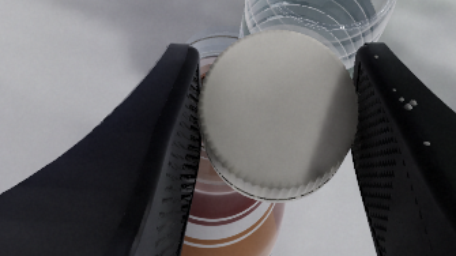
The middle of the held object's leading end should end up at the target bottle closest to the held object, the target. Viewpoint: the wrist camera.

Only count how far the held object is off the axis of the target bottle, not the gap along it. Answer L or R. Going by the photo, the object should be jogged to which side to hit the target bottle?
L
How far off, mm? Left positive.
-13.4 mm
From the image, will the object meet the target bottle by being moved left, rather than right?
Yes
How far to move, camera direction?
14.1 mm away from the camera.
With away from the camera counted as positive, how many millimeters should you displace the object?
14.1 mm
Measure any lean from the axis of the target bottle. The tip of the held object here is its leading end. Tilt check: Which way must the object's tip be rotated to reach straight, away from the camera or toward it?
The tip must be rotated 11.5° toward the camera.
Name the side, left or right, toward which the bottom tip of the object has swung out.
right
